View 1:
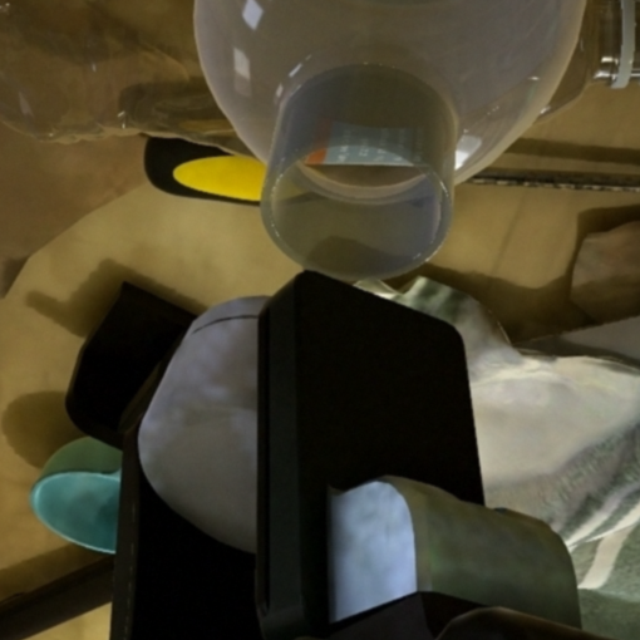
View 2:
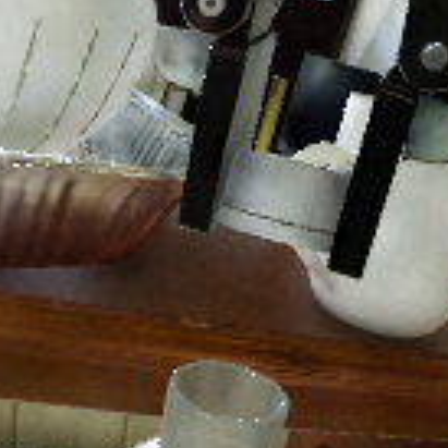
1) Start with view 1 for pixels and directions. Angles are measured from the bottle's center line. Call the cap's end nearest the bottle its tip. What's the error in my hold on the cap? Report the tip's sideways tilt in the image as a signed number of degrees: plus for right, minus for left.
9°
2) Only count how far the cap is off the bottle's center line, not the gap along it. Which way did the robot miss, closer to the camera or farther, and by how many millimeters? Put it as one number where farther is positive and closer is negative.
-3 mm
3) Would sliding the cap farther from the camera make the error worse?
No
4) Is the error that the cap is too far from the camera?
No
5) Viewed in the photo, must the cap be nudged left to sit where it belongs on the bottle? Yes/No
No
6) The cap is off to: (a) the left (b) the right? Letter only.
a
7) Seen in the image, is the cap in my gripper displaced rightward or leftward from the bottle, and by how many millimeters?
Leftward, 5 mm
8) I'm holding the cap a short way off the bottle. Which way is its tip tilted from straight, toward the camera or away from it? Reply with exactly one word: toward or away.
away
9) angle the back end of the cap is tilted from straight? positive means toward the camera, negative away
+3°
